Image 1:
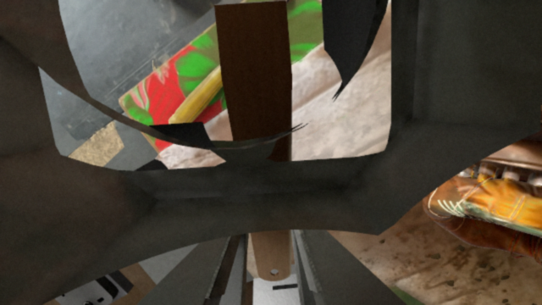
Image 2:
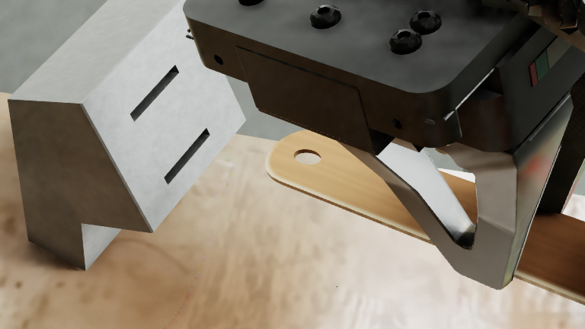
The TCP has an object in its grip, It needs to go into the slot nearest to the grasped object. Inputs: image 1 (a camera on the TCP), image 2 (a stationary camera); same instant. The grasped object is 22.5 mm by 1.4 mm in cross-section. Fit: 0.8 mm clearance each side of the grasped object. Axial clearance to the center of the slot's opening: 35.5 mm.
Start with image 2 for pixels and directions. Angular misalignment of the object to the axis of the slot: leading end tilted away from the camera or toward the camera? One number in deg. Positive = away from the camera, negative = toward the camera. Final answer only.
3
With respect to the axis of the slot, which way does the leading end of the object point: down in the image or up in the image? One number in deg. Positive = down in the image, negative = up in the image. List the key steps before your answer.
Leading end at (275, 146)
50 mm back along its center line: (409, 196)
If it were straight, that would be at (422, 157)
The difference has a component of 39.5 px down in the image
At about 3.74 px/mm, that's 39.5 / 3.74 = 10.6 mm
Its back end leans asin(10.6 / 50) = 12° that way, so its leading end points up in the image
=> -12
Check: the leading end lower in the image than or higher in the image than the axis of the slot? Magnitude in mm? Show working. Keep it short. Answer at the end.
Leading end at (275, 146), slot at (187, 155)
Gap along the axis ≈ 35.5 mm
Pushed straight in, it lands at (184, 139)
Its miss has a component of 16.3 px up in the image
Scale that way ≈ 3.24 px/mm
Offset = 16.3 / 3.24 = 5.0 mm
=> Higher, 5.0 mm
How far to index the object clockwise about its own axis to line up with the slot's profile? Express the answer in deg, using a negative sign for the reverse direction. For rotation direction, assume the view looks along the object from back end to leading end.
1
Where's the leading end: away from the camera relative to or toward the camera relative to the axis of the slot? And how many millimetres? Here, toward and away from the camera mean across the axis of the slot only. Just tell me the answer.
Toward, 2.0 mm
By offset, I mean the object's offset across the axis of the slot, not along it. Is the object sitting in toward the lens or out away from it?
in
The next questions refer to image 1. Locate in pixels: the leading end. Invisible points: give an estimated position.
(275, 280)
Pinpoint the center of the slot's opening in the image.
(286, 286)
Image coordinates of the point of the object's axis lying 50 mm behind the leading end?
(271, 241)
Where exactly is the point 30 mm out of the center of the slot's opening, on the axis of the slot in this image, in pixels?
(279, 274)
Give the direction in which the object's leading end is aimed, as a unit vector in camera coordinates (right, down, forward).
[0.05, 0.79, 0.62]
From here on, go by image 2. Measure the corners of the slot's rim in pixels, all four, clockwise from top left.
(206, 127), (210, 135), (167, 185), (163, 177)
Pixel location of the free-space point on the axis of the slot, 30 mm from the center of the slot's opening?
(263, 162)
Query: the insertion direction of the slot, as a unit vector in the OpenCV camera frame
[-0.79, -0.07, 0.60]
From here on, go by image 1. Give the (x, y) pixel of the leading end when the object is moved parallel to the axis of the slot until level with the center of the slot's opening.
(284, 293)
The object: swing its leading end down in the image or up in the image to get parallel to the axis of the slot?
Up
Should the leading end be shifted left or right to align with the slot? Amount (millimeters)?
Right, 1.8 mm
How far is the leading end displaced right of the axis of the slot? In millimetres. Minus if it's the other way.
-1.8
